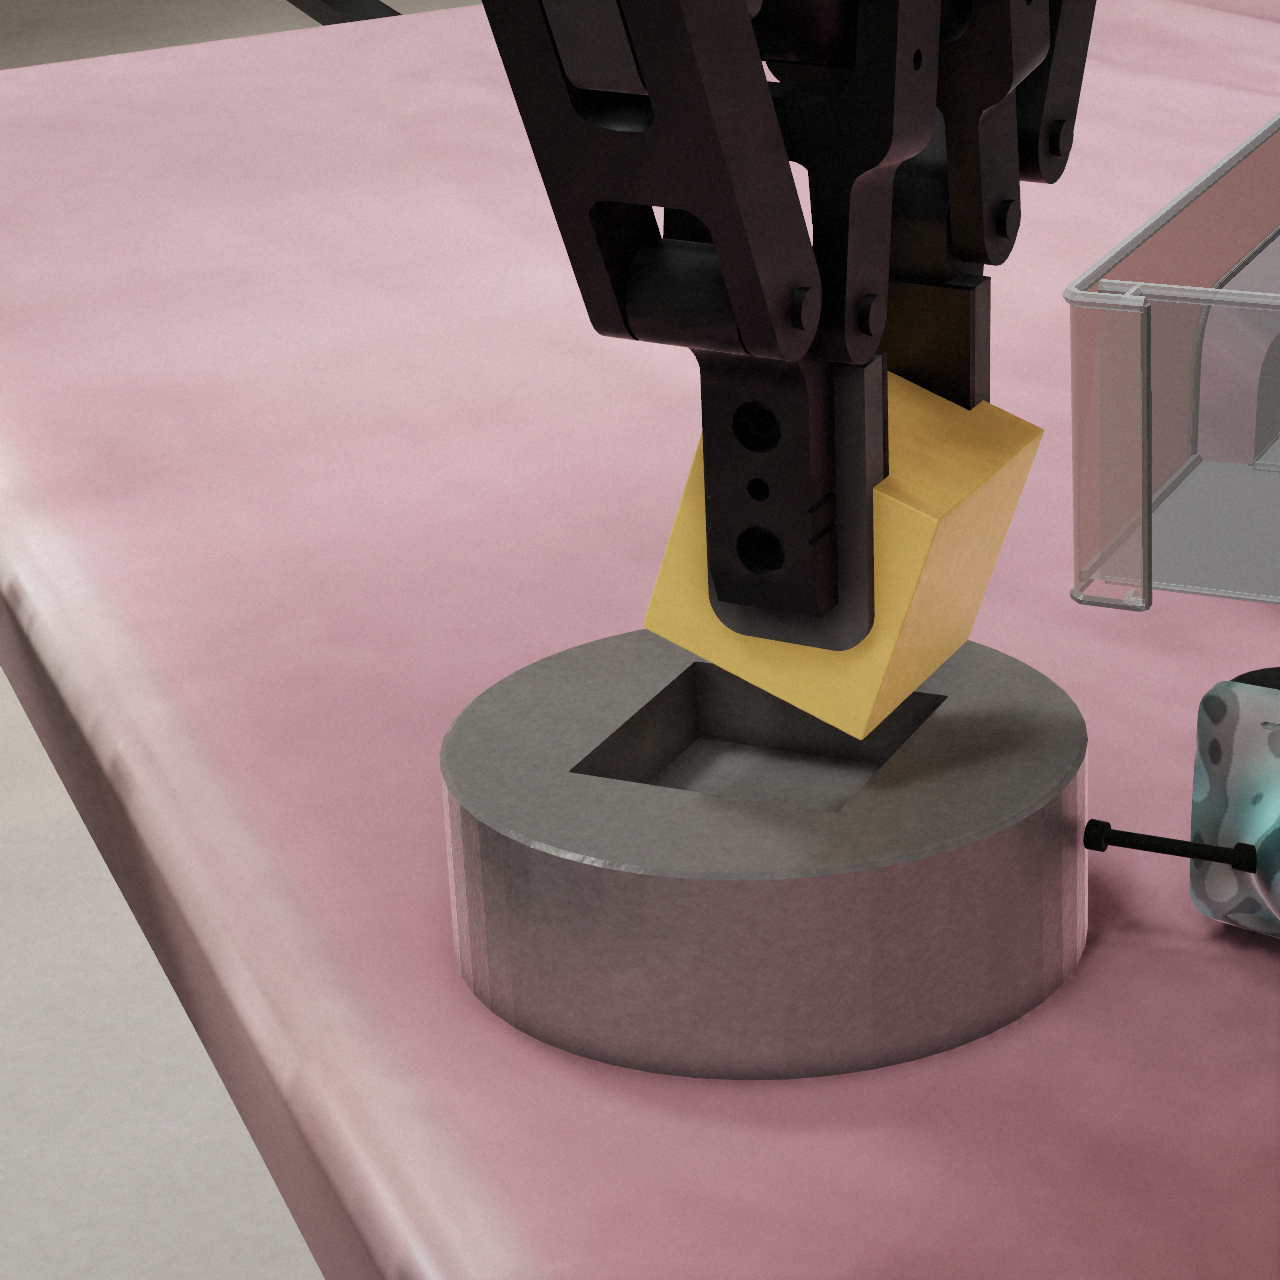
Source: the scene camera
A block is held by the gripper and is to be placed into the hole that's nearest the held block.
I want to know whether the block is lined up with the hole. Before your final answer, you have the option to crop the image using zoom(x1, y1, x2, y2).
zoom(480, 300, 1230, 1050)
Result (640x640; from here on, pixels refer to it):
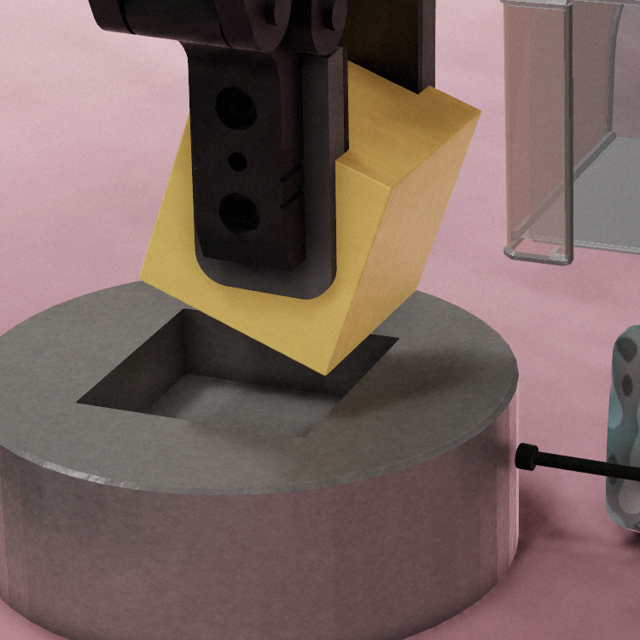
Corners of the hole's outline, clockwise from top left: [75, 402], [183, 308], [400, 337], [304, 438]
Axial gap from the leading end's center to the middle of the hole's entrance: 15.2 mm
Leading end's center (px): [279, 284]
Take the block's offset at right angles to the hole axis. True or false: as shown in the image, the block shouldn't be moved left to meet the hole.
False
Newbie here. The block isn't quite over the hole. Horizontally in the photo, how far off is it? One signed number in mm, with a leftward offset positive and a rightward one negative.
-6.5 mm
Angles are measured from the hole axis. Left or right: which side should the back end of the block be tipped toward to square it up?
Left
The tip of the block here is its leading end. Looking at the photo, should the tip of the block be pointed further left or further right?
It should be pointed further right.
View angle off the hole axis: 66°
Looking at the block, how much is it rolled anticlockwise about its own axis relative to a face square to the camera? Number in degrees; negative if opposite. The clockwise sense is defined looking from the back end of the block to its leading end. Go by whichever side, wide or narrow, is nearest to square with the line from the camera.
-17
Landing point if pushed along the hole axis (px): [282, 375]
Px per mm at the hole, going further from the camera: 2.6
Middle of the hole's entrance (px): [240, 369]
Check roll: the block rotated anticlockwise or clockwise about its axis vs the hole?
Clockwise
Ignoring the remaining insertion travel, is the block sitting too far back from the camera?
No.
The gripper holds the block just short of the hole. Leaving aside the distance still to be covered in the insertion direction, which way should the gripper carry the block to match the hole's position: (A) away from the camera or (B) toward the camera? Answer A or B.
A
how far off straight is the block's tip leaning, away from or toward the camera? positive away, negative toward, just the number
+10°
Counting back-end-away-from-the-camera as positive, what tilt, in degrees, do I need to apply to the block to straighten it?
10 degrees
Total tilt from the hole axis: 20°
